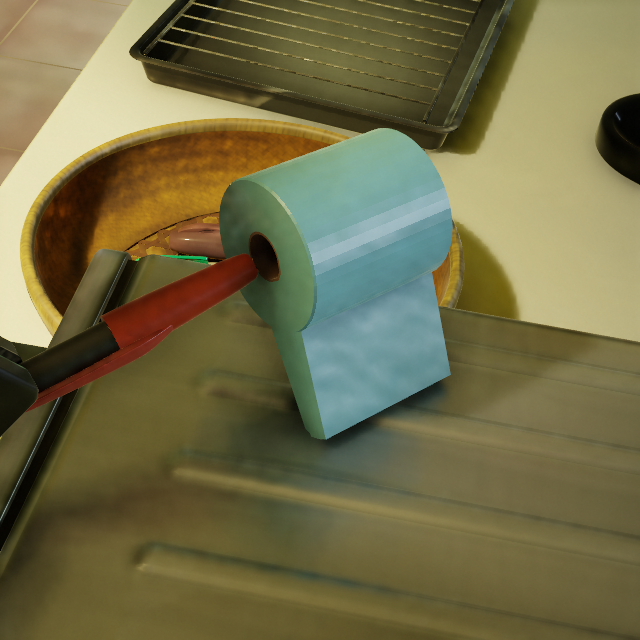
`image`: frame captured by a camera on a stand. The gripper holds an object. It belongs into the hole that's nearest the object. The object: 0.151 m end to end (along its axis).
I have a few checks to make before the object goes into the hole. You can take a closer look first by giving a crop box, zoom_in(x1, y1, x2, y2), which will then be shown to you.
zoom_in(80, 130, 340, 390)
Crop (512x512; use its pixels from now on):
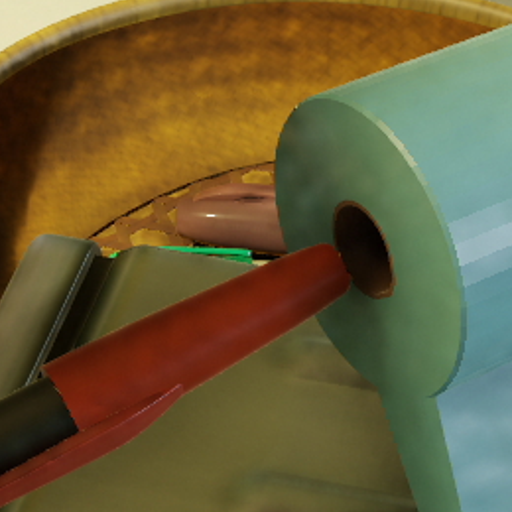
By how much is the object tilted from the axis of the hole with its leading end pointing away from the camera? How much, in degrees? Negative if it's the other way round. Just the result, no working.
-15
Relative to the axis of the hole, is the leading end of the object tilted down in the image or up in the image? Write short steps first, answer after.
Leading end at x=338, y=265
30 mm back along its center line: x=116, y=380
If it were straight, that would be at x=122, y=353
The difference has a component of 23.1 px down in the image
At about 8.68 px/mm, that's 23.1 / 8.68 = 2.7 mm
Its rear end leans asin(2.7 / 30) = 5° that way, so its leading end points up in the image
Final answer: Up
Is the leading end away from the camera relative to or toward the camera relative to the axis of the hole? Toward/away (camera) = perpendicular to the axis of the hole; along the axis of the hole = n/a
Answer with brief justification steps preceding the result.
Leading end at x=338, y=265, hole at x=363, y=251
Gap along the axis ≈ 2.3 mm
Pushed straight in, it lands at x=353, y=259
Its miss has a component of 11.8 px away from the camera
Scale that way ≈ 3.99 px/mm
Offset = 11.8 / 3.99 = 3.0 mm
Final answer: Away
